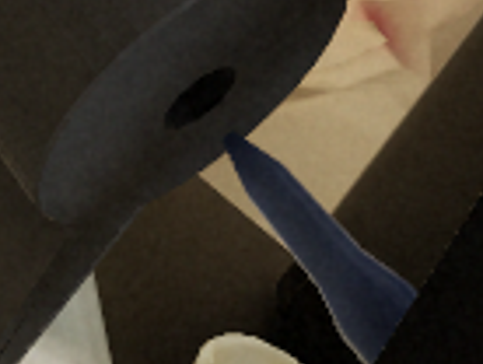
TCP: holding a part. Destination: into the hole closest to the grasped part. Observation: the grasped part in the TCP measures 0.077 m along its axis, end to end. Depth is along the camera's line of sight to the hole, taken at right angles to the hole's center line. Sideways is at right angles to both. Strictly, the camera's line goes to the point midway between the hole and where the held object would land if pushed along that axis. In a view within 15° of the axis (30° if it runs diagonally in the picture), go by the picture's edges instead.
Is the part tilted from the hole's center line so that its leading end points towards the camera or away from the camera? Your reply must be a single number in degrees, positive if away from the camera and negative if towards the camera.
-1.6
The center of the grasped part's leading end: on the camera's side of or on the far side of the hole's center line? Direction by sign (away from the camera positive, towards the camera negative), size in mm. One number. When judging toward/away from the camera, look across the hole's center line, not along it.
+1.6
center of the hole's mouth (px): [200, 98]
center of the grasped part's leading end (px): [228, 136]
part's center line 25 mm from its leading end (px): [361, 293]
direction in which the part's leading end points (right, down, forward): [-0.58, -0.71, 0.41]
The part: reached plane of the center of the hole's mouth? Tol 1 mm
no
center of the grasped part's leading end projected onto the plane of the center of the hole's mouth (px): [201, 103]
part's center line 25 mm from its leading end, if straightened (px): [359, 294]
